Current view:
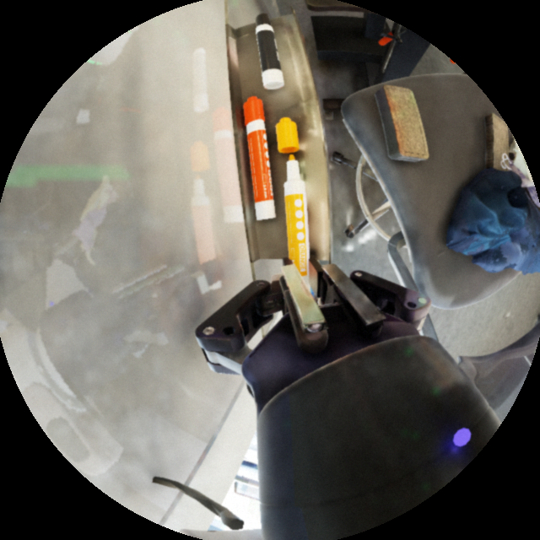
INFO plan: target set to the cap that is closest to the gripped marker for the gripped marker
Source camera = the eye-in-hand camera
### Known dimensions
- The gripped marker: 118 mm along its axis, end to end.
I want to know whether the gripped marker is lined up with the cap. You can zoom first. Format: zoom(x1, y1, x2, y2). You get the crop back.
zoom(230, 120, 330, 220)
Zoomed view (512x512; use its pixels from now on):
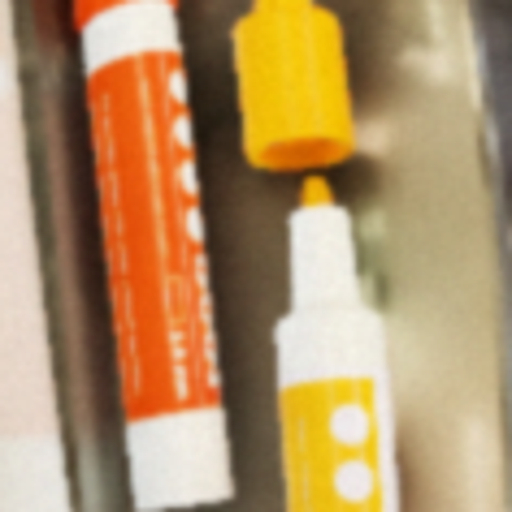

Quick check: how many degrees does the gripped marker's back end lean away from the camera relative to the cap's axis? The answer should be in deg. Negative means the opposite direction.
-5

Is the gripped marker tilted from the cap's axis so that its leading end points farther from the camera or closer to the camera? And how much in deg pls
5 degrees farther

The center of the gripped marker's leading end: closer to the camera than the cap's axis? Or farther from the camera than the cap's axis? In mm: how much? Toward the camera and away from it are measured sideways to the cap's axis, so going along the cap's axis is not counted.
Unclear from this view: somewhere between 5.0 mm closer and 6.0 mm farther. A closer look or another angle would help.

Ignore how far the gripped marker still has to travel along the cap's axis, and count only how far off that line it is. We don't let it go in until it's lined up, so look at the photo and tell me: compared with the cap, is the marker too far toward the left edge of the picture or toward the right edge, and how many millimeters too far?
Toward the right edge, 1.7 mm

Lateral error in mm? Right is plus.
1.7 mm
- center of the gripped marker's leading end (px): (315, 178)
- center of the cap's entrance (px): (301, 153)
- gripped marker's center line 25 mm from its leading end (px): (331, 321)
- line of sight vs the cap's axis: 72 degrees
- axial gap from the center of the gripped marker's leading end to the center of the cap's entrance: 5.8 mm
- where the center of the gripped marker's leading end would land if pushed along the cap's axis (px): (311, 147)
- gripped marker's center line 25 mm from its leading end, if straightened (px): (331, 323)
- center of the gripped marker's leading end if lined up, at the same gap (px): (305, 184)
